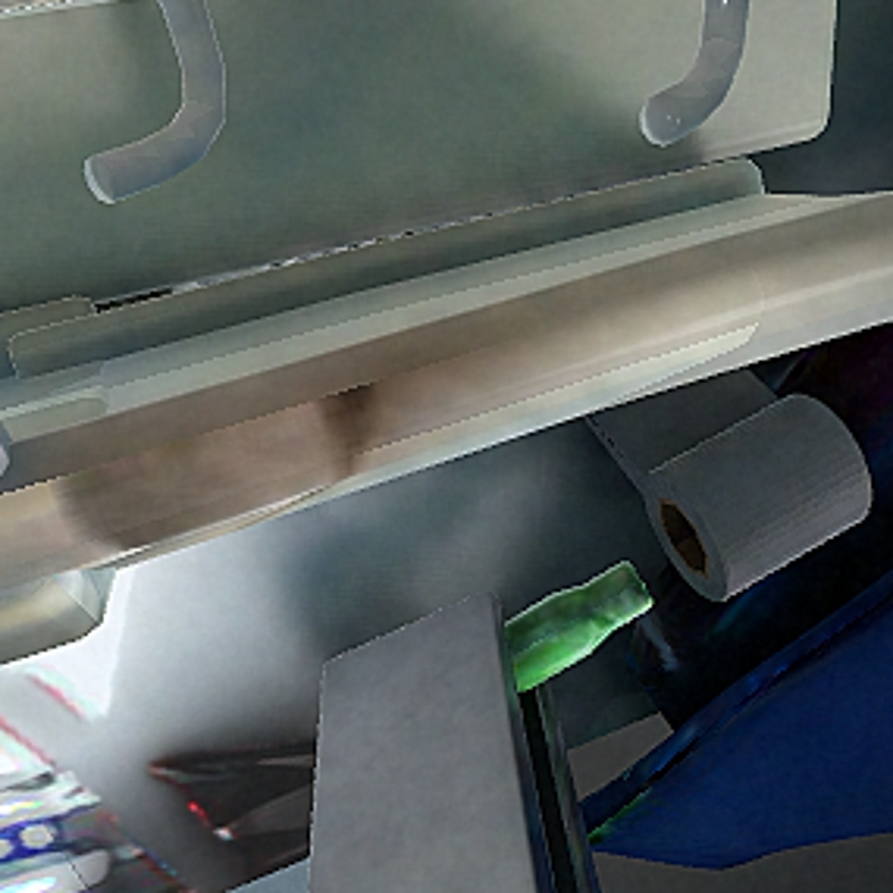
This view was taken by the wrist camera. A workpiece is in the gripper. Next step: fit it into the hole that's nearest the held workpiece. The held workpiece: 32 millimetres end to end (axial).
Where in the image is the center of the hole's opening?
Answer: (683, 537)

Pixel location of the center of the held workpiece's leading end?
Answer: (641, 581)

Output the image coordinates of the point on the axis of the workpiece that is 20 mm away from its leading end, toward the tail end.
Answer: (531, 647)

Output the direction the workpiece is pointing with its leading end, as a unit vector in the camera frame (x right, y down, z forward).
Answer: [0.85, -0.52, -0.13]

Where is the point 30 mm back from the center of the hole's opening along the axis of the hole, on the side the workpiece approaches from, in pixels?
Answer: (506, 637)

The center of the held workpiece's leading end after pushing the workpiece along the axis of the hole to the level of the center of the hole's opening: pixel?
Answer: (675, 562)

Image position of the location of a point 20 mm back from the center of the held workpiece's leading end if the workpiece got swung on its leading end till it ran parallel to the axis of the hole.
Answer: (530, 644)

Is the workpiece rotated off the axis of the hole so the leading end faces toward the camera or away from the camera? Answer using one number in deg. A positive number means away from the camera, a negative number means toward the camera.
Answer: -16.1

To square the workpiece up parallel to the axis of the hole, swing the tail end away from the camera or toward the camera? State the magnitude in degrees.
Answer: Toward, 16.1 deg

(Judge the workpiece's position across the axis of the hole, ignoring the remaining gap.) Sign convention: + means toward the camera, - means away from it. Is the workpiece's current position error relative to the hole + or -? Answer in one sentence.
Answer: The error is -.

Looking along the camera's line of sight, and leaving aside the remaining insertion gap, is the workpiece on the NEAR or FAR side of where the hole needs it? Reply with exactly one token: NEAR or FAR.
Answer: FAR

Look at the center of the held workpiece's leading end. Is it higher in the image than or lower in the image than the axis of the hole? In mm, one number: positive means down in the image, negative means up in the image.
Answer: 2.7

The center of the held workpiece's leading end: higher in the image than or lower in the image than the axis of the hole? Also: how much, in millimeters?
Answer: Lower, 2.7 mm
